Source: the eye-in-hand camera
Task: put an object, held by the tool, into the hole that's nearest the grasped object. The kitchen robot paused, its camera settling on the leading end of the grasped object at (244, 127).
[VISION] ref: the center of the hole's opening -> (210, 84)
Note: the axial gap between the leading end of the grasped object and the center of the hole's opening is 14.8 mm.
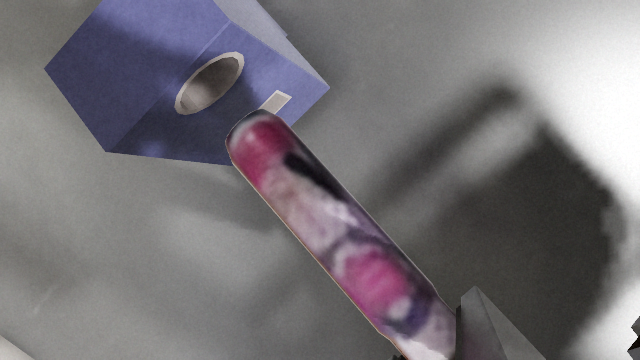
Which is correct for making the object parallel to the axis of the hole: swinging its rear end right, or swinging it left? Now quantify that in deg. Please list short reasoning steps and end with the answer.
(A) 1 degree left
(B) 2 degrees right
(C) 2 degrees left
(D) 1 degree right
Leading end at (244, 127)
50 mm back along its center line: (382, 281)
If it were straight, that would be at (376, 286)
The difference has a component of 7.0 px right
At about 4.39 px/mm, that's 7.0 / 4.39 = 1.6 mm
Its rear end leans asin(1.6 / 50) = 2° that way, so its leading end points left
Answer: C

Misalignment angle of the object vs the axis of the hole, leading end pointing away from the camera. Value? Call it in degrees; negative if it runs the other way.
0
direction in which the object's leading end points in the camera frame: [-0.65, -0.73, 0.21]
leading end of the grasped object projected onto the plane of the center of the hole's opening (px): (209, 84)
